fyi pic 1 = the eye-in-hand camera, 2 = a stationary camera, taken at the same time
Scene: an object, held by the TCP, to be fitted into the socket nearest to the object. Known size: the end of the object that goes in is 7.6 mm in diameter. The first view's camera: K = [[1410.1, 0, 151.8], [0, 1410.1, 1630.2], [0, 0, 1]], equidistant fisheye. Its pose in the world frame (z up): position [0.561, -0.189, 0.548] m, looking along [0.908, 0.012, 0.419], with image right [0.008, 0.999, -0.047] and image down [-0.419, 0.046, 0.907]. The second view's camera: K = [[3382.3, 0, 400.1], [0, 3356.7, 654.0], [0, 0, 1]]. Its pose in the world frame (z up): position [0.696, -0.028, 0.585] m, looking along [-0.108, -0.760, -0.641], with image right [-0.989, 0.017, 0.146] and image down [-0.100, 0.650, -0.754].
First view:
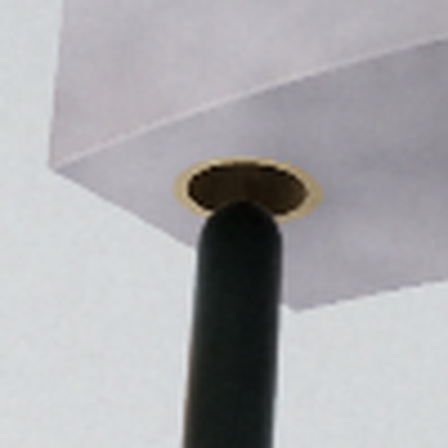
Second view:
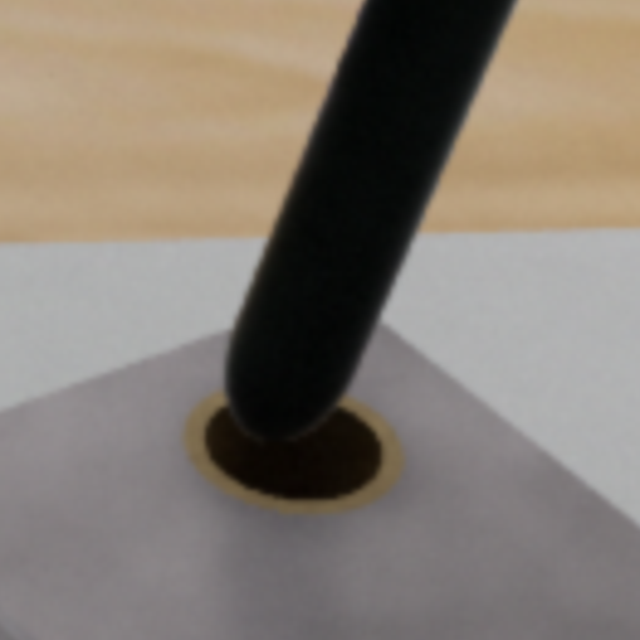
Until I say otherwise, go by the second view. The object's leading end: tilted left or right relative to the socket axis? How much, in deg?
left, 11°
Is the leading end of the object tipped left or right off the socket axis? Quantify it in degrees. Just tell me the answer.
left, 11°
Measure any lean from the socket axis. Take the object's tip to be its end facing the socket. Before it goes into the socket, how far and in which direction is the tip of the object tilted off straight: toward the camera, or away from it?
2° toward the camera
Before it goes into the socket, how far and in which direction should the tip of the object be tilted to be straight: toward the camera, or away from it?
2° away from the camera
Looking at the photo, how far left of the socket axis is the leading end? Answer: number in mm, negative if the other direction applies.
2.1
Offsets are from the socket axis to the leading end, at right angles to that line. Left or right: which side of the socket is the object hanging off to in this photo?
left
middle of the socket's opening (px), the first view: (247, 191)
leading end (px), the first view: (243, 205)
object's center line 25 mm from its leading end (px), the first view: (230, 396)
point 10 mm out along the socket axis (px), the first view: (243, 274)
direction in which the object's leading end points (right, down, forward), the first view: [0.06, -0.97, -0.23]
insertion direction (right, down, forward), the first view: [0.05, -0.91, -0.42]
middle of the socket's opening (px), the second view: (293, 445)
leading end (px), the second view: (259, 433)
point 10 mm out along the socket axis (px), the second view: (316, 306)
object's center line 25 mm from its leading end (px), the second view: (406, 79)
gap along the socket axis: 0.5 mm
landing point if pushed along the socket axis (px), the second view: (258, 439)
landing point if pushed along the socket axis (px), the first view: (243, 202)
